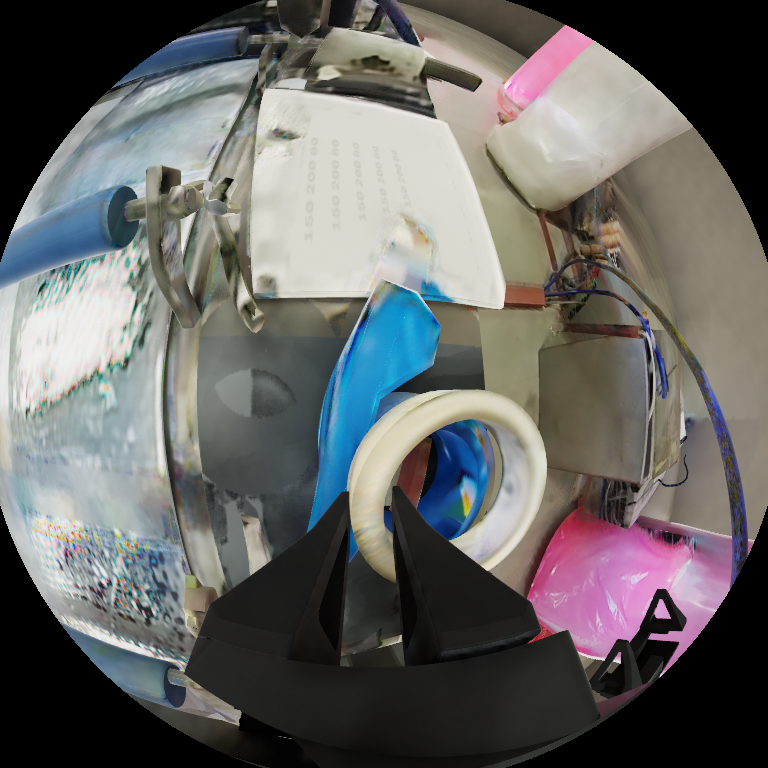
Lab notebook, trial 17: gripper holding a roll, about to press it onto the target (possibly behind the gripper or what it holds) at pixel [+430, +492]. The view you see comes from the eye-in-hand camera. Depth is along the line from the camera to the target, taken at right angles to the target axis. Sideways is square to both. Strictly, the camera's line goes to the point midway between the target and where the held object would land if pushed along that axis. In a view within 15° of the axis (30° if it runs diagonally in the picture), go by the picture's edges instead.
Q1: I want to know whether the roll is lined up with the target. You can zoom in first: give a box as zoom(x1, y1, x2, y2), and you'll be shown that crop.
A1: zoom(270, 330, 590, 650)
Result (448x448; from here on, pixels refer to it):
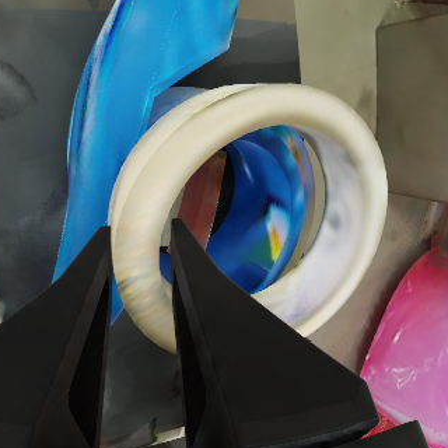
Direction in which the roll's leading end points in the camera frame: [-0.26, 0.01, 0.96]
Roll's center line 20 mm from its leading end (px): x=273, y=235
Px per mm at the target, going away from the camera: 2.0

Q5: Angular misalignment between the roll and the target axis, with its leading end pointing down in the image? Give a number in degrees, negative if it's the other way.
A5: -3.9
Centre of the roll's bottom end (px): x=244, y=215
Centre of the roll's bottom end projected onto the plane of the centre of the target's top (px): x=224, y=205

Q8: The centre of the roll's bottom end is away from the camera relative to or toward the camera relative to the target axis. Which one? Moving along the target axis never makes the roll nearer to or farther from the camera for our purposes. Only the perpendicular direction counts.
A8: Toward
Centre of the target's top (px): x=224, y=226
